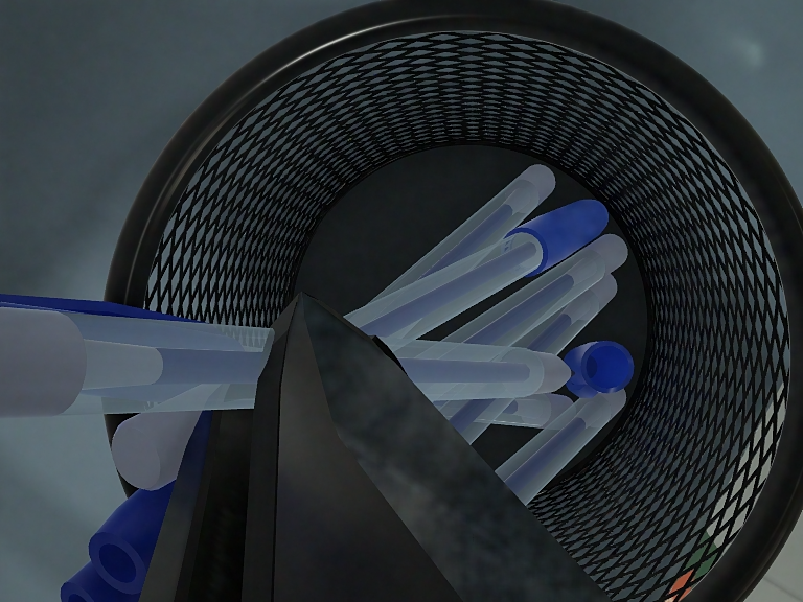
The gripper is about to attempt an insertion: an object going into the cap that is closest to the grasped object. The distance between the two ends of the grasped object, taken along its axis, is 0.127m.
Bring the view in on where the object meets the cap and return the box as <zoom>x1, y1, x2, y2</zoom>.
<zoom>460, 260, 690, 490</zoom>
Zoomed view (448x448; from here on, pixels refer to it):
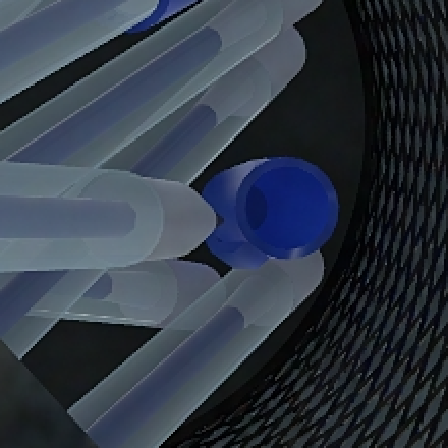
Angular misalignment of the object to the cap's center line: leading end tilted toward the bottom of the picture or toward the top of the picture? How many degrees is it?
Down, 0.9°
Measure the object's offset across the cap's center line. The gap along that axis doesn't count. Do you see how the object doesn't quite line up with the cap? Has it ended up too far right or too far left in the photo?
It's ended up too far left.
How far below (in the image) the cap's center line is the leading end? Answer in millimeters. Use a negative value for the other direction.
1
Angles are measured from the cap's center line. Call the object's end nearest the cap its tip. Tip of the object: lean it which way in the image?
Left
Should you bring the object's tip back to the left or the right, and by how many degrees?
The left, 24.9°
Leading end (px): [221, 220]
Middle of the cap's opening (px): [287, 208]
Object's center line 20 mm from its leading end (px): [141, 218]
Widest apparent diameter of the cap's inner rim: 84 px
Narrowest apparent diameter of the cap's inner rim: 81 px
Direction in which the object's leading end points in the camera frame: [0.48, 0.07, 0.88]
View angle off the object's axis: 18.5°
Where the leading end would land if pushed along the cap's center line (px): [217, 220]
